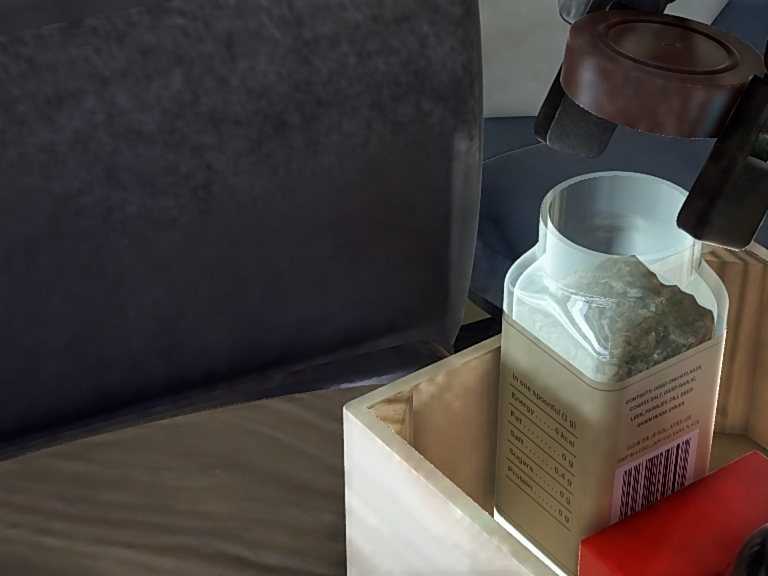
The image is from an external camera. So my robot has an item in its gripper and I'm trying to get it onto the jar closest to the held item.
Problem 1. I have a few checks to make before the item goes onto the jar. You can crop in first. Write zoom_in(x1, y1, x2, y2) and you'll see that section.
zoom_in(378, 0, 768, 390)
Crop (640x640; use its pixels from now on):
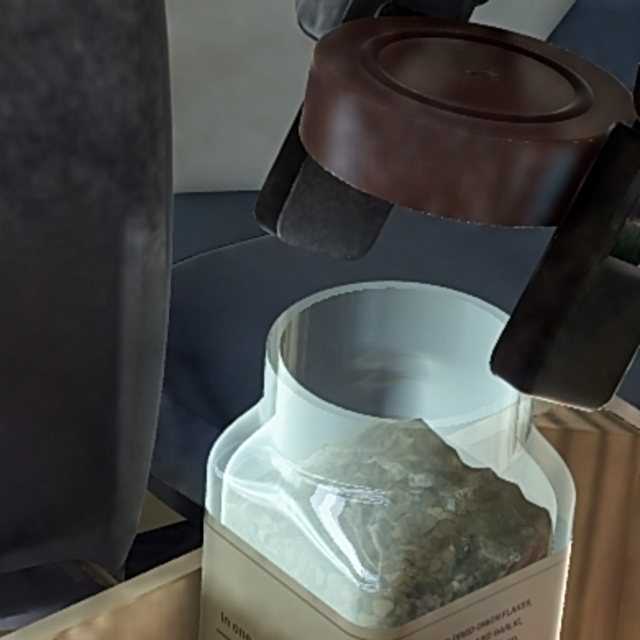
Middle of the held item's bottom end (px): (457, 159)
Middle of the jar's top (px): (401, 352)
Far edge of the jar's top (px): (408, 281)
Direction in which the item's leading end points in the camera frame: [-0.14, 0.87, 0.48]
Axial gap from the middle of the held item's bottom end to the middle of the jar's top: 31 mm
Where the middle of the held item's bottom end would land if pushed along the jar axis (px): (439, 348)
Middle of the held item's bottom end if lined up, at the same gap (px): (417, 162)

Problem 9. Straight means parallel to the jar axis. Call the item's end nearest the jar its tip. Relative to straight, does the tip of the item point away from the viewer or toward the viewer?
toward

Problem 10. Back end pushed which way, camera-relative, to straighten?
Toward the camera.

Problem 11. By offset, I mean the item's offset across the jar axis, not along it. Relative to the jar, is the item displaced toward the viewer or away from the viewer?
Away from the viewer

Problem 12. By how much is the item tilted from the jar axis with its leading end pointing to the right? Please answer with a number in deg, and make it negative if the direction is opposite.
-7

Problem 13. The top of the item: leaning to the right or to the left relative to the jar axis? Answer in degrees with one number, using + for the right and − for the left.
7
